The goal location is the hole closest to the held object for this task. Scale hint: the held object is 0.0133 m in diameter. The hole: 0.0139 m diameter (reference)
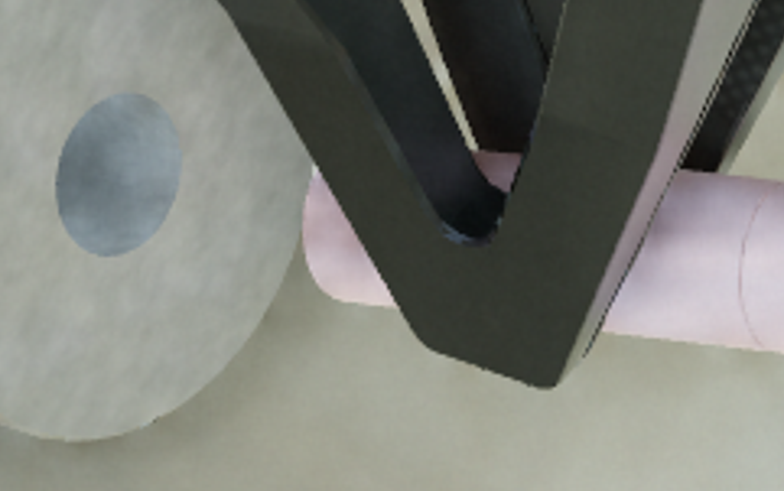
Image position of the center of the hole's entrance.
[119, 174]
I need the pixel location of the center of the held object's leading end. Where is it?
[346, 219]
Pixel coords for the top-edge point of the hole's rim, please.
[141, 94]
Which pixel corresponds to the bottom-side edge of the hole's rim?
[97, 255]
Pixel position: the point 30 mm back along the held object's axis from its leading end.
[656, 252]
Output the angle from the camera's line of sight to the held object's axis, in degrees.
54.8 degrees
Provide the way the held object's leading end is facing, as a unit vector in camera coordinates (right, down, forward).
[-0.80, -0.08, 0.59]
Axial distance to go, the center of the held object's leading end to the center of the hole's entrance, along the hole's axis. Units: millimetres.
19.1 mm
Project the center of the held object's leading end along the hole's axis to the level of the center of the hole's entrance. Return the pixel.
[190, 176]
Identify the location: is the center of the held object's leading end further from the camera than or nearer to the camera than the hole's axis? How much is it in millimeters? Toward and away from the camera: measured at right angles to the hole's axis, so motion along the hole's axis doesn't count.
Further, 8.0 mm
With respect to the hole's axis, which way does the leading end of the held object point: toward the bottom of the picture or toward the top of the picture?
Down
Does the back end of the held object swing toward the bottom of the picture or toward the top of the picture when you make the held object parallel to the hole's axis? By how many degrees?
Down, 7.5 degrees
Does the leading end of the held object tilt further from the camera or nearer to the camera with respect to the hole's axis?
Nearer
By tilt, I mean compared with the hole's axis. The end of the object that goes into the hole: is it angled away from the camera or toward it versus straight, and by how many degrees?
Toward the camera, 9.0°
